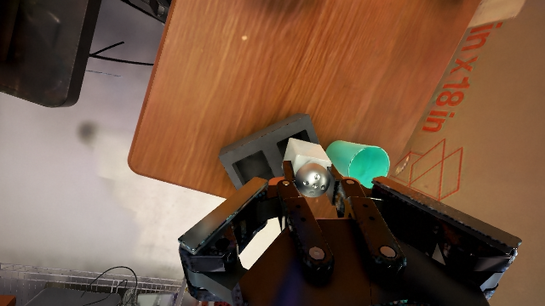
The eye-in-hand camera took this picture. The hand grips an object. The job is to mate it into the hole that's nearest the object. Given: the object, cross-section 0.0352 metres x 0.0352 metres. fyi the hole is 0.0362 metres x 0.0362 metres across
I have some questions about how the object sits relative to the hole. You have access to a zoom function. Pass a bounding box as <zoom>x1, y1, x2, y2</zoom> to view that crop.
<zoom>250, 80, 380, 210</zoom>
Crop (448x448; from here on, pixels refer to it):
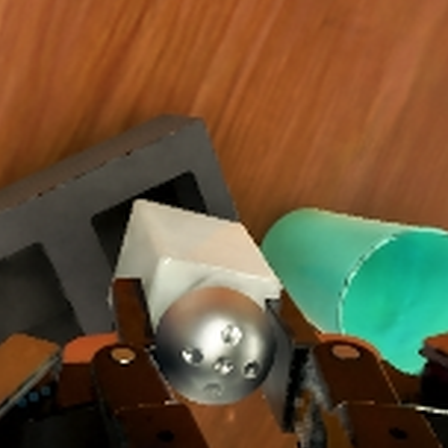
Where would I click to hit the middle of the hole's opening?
[161, 243]
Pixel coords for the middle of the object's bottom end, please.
[174, 263]
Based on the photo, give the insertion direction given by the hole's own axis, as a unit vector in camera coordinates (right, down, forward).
[-0.18, -0.23, 0.95]
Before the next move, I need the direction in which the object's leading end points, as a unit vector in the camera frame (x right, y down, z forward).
[0.02, -0.24, 0.97]
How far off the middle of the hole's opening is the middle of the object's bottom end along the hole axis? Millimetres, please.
6.4 mm
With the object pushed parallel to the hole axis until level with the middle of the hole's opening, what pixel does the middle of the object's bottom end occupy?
[168, 258]
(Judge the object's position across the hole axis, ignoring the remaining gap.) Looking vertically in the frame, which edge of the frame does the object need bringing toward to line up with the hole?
The top edge
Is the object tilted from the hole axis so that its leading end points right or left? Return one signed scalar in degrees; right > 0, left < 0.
12
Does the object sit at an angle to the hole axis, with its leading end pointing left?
no
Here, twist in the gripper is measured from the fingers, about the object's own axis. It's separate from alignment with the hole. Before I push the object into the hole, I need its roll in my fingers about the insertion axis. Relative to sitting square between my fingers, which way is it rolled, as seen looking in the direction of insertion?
Clockwise
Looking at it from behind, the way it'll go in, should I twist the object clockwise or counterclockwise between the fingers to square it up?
counterclockwise
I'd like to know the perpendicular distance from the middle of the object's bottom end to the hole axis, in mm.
5.8 mm
